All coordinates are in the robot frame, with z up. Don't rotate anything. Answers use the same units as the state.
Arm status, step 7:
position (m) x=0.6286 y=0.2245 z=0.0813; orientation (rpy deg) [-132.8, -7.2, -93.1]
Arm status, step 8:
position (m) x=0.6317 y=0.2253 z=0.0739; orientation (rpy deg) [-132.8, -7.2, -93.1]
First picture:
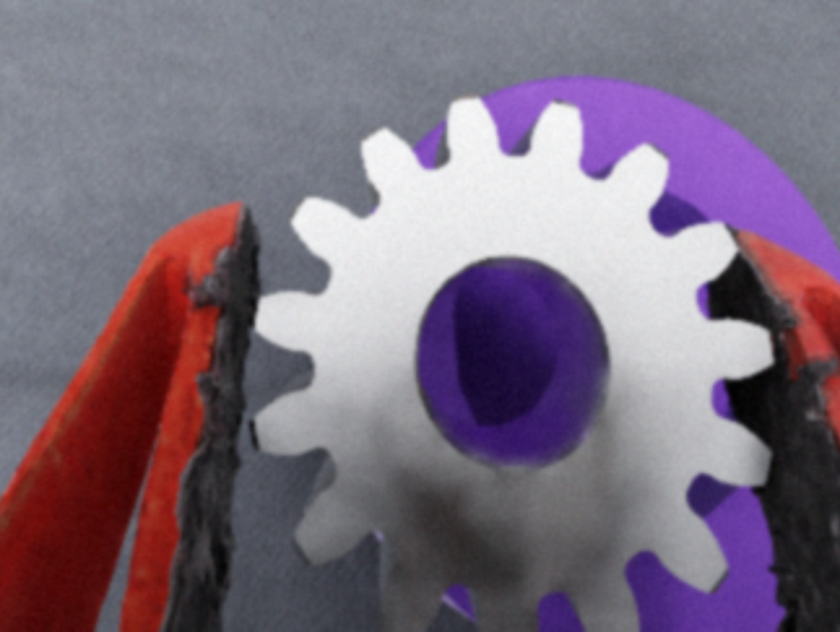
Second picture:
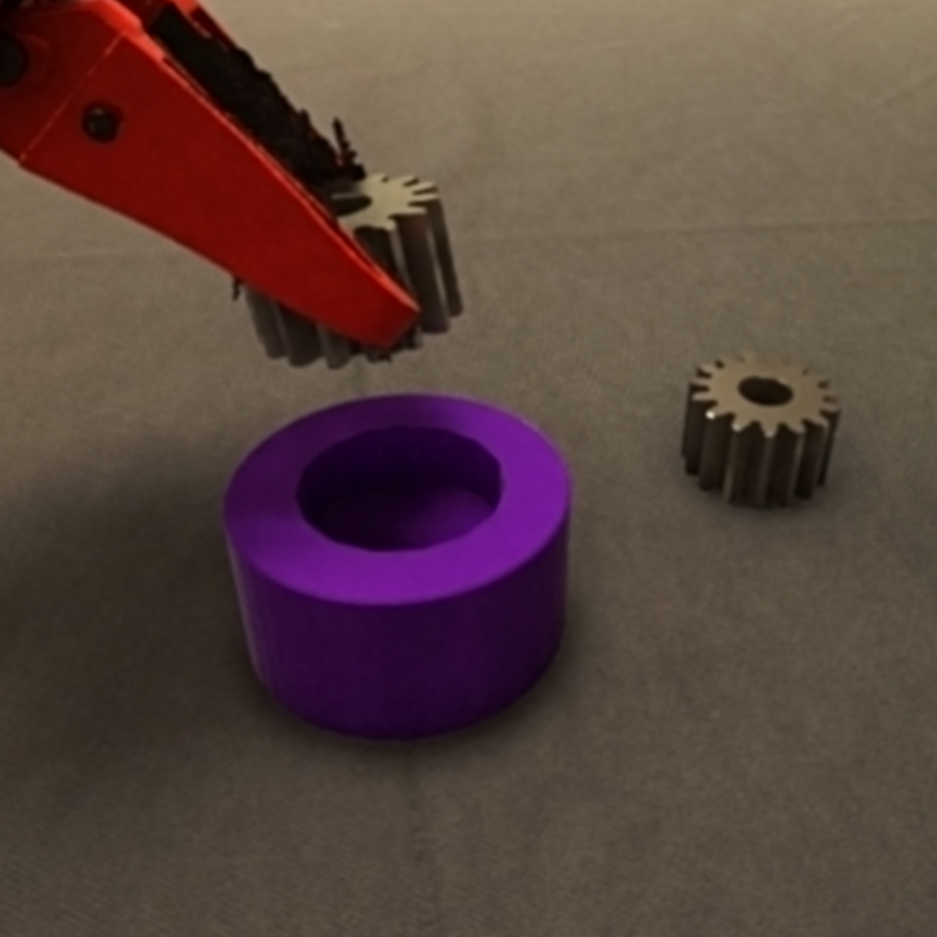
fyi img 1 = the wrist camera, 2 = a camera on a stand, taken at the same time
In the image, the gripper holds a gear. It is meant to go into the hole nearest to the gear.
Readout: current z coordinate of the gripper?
0.0739 m
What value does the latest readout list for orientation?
[-132.8, -7.2, -93.1]
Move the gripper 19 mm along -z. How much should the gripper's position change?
x=0.0000 y=0.0000 z=-0.0190
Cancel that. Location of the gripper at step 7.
x=0.6286 y=0.2245 z=0.0813
